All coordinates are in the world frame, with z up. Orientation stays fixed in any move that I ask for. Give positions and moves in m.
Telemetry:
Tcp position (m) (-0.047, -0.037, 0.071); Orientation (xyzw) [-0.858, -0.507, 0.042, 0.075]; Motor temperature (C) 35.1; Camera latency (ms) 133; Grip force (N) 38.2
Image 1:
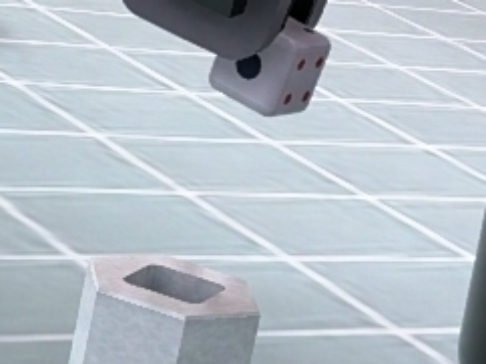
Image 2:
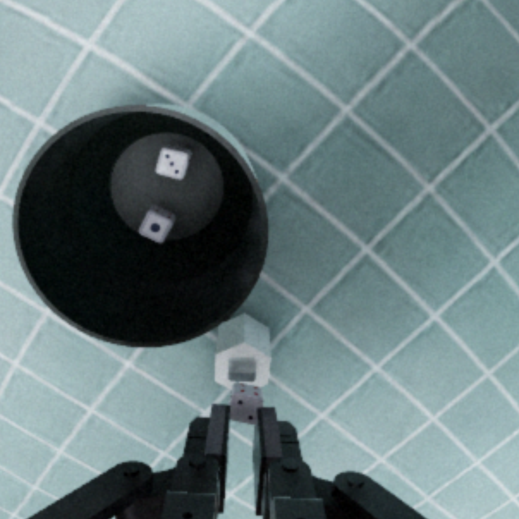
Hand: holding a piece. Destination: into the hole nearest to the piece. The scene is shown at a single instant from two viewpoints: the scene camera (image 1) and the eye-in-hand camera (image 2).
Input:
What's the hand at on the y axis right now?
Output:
-0.037
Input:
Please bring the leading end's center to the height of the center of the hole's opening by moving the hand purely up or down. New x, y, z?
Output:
(-0.047, -0.037, 0.042)
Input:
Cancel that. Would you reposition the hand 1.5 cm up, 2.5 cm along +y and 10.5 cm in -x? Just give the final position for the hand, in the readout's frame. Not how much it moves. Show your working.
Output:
Now at (-0.047, -0.037, 0.071)
Move by (-0.105, 0.025, 0.015)
x: -0.047 - 0.105 = -0.152
y: -0.037 + 0.025 = -0.012
z: 0.071 + 0.015 = 0.086
Answer: (-0.152, -0.012, 0.086)
